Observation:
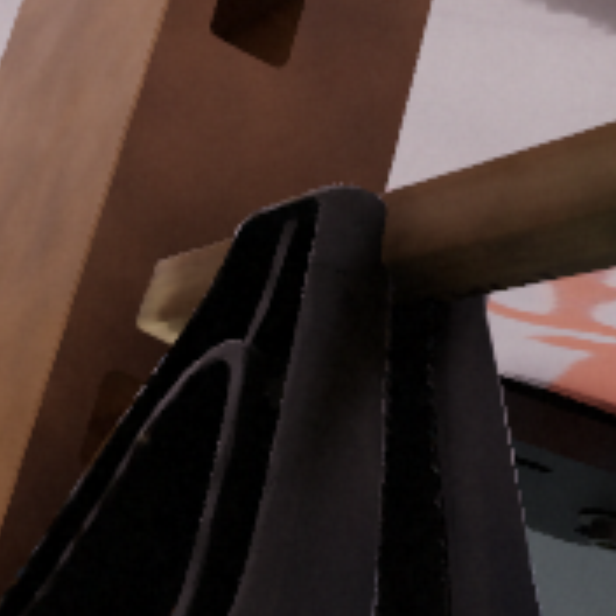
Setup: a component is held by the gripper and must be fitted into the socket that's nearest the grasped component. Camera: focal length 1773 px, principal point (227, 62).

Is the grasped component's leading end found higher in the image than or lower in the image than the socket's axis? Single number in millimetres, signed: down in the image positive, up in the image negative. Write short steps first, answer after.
Leading end at (173, 308), socket at (135, 432)
Gap along the axis ≈ 8.3 mm
Pushed straight in, it lands at (129, 321)
Its miss has a component of 109.4 px up in the image
Scale that way ≈ 11.29 px/mm
Offset = 109.4 / 11.29 = 9.7 mm
=> -9.7

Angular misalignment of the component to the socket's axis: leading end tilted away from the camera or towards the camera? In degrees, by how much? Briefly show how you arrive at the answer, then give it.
Leading end at (173, 308)
50 mm back along its center line: (551, 212)
If it were straight, that would be at (550, 196)
The difference has a component of 2.7 px towards the camera
At about 11.88 px/mm, that's 2.7 / 11.88 = 0.2 mm
Its back end leans asin(0.2 / 50) = 0° that way
=> 0°

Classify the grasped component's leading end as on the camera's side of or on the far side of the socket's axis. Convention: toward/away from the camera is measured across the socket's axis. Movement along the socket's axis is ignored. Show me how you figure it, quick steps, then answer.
Leading end at (173, 308), socket at (135, 432)
Gap along the axis ≈ 8.3 mm
Pushed straight in, it lands at (129, 321)
Its miss has a component of 19.0 px away from the camera
Scale that way ≈ 9.89 px/mm
Offset = 19.0 / 9.89 = 1.9 mm
=> Far side
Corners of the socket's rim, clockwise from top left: (106, 364), (192, 401), (165, 501), (75, 465)
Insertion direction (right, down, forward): [-0.50, 0.26, 0.83]
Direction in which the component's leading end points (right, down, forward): [-0.50, 0.24, 0.83]
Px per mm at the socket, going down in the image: 11.4
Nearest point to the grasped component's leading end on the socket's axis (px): (180, 424)
